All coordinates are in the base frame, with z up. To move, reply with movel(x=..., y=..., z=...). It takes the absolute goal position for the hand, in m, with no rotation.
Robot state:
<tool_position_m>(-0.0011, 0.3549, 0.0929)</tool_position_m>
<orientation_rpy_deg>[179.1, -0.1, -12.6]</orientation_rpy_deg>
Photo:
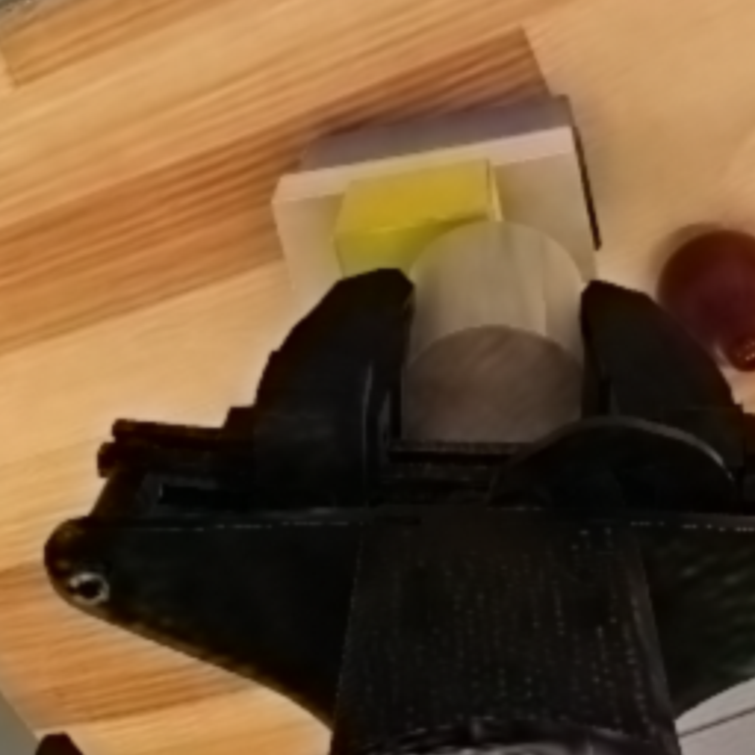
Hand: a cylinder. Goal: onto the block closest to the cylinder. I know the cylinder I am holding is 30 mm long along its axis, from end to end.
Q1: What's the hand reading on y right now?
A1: 0.3549 m
